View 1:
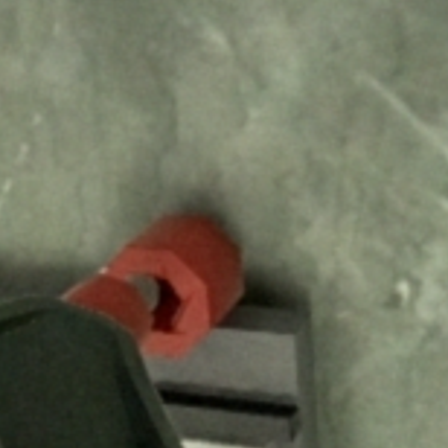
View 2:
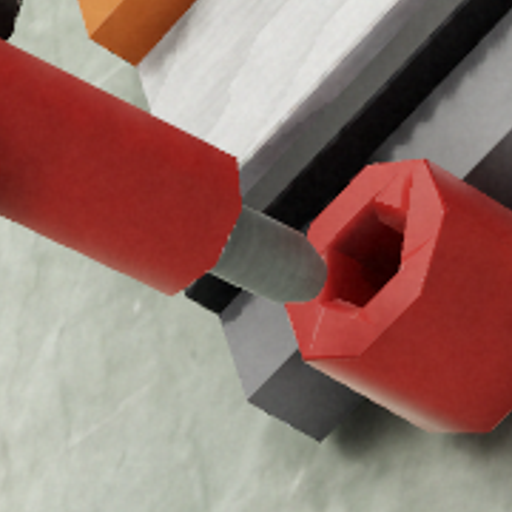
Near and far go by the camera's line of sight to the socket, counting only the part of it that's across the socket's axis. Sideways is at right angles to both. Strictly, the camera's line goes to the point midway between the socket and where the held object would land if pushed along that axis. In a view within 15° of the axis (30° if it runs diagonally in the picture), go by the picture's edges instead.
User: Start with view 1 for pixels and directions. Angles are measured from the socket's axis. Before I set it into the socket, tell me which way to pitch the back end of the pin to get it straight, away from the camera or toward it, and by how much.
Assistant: Away from the camera by 4°

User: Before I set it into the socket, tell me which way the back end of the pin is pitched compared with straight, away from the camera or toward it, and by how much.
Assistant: Toward the camera by 4°

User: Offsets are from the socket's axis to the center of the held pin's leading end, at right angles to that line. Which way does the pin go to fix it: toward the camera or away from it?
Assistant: Away from the camera, 4.6 mm.

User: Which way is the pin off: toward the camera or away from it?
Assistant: Toward the camera, 4.6 mm.

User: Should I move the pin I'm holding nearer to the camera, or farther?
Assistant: I should move it farther.

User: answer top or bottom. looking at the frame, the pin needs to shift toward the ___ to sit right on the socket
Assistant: bottom

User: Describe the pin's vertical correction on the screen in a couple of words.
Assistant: Move it down
